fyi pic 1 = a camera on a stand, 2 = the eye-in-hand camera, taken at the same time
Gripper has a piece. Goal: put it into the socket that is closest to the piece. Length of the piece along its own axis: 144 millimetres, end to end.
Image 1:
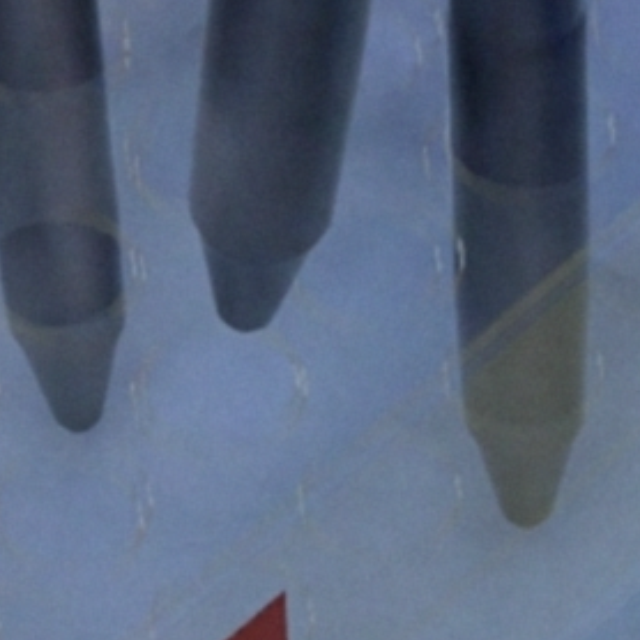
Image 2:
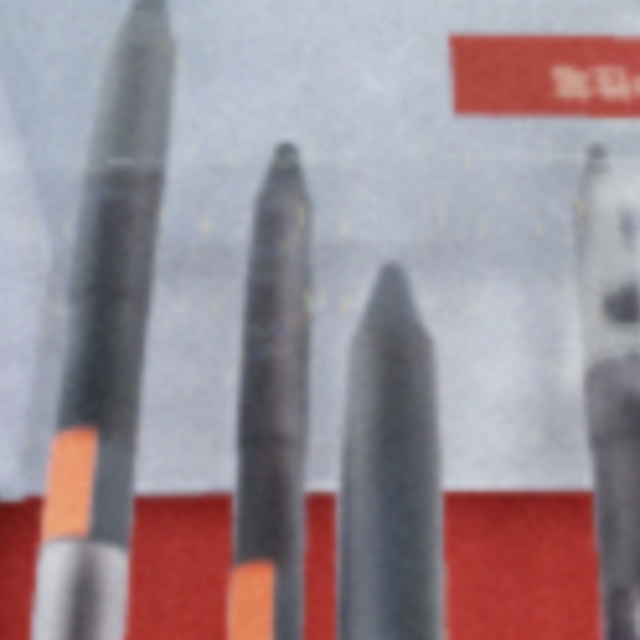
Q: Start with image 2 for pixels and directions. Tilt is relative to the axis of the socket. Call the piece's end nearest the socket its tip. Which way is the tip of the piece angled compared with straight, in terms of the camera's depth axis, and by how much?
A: Away from the camera, 6.9°
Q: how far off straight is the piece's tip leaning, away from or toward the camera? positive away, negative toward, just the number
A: +6.9°
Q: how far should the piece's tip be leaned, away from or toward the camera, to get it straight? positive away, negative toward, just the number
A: -6.9°
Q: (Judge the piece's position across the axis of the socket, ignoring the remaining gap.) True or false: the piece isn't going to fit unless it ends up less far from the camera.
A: False
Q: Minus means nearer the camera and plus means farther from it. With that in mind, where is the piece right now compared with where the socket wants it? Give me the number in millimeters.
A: -3 mm
